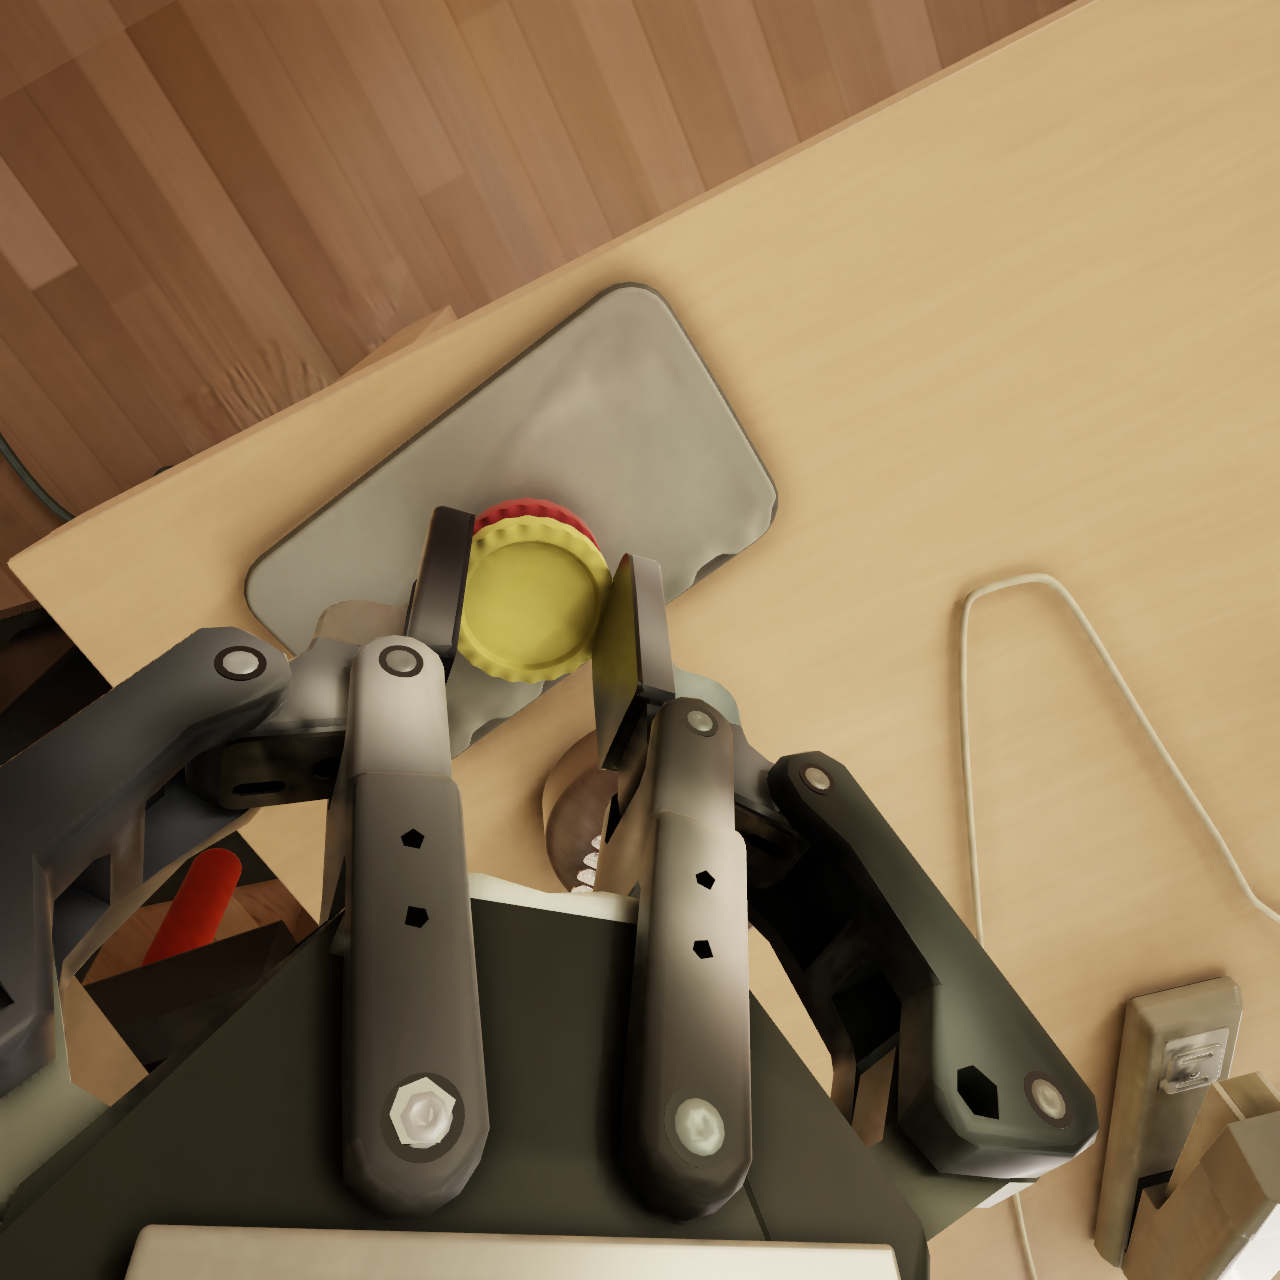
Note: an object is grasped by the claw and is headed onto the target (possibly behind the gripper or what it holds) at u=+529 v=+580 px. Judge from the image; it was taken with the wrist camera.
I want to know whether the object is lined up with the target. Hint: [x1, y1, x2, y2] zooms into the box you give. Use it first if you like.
[400, 450, 710, 760]
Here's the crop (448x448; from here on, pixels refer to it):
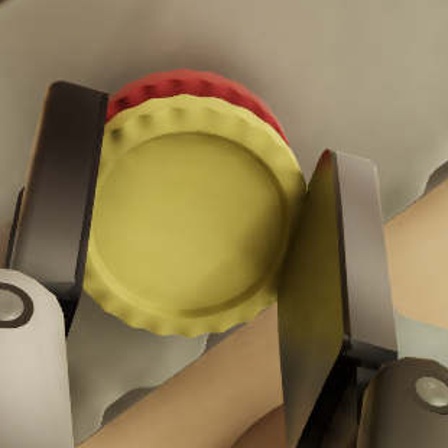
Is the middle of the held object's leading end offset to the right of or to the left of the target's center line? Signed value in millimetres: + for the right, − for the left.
-0.3
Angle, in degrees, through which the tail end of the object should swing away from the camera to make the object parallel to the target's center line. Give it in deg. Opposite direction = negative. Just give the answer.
-2
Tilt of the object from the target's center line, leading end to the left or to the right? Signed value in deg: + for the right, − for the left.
-1
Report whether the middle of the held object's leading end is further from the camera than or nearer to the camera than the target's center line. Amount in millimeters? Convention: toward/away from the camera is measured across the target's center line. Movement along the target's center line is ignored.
2.4 mm nearer
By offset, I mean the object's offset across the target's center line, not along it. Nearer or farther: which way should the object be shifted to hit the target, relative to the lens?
Farther
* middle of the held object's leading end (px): x=186, y=210
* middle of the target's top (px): x=186, y=188
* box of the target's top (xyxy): [73, 80, 297, 290]
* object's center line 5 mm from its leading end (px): x=188, y=225
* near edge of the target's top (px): x=175, y=79
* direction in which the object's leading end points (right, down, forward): [-0.17, -0.42, 0.89]
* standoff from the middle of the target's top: 15.1 mm
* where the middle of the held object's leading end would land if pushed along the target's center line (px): x=182, y=172
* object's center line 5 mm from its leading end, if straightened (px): x=187, y=224
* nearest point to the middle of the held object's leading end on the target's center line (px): x=190, y=227
